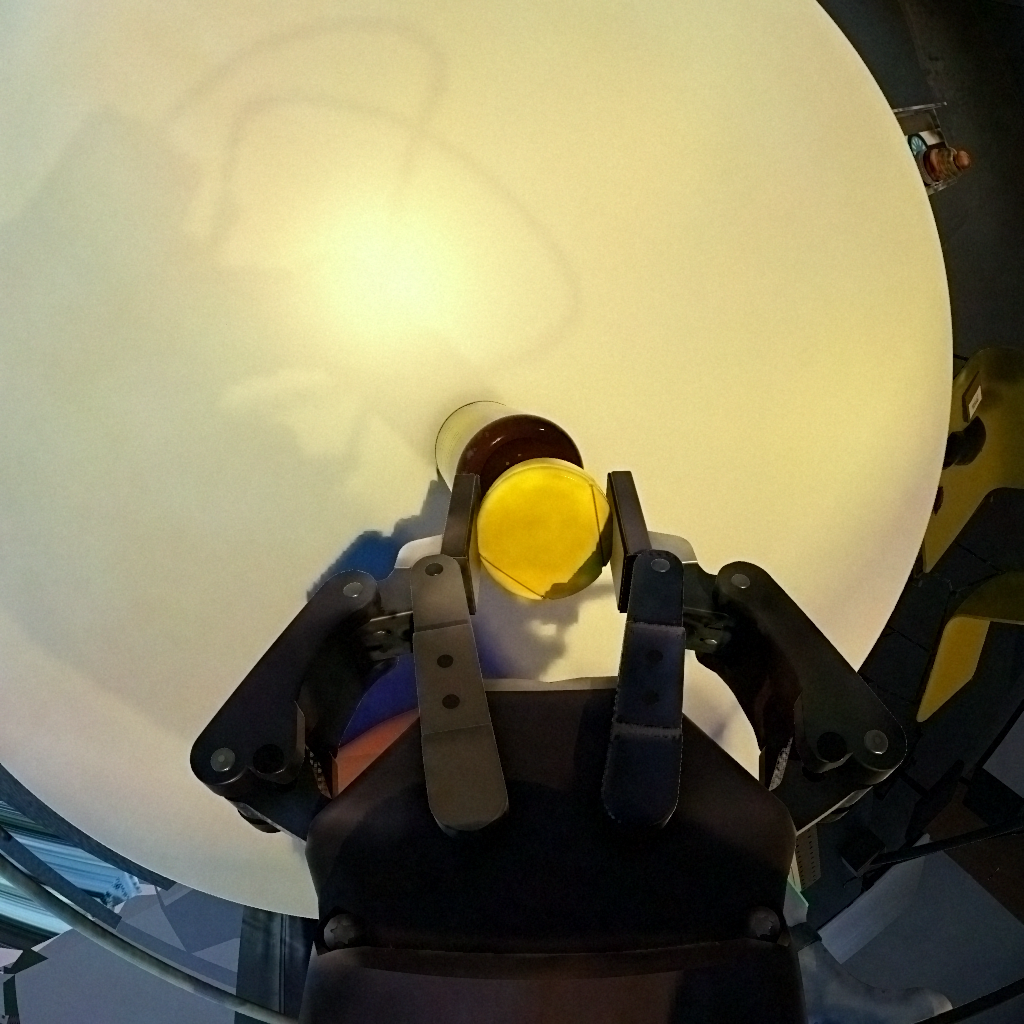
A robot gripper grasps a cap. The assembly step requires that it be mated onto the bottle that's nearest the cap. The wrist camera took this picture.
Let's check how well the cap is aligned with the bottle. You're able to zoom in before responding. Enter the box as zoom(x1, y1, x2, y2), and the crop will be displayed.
zoom(430, 390, 630, 590)
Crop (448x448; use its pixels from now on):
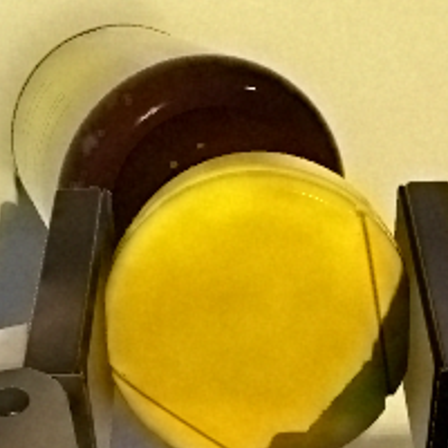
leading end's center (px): (258,293)
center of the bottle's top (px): (250,242)
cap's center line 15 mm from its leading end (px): (258,329)
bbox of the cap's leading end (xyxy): [114, 151, 401, 425]
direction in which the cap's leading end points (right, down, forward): [0.06, -0.28, 0.96]
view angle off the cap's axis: 17°
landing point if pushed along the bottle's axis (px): (236,273)
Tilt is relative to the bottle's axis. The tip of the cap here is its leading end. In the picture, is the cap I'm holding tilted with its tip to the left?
No
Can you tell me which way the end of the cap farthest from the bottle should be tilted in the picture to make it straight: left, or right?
Right
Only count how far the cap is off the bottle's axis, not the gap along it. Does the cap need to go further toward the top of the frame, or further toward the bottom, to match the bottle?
Further toward the top
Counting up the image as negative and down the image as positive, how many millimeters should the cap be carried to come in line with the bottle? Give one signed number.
-4 mm
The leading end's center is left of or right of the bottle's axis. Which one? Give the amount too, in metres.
left, 0.002 m
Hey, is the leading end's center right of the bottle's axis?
no
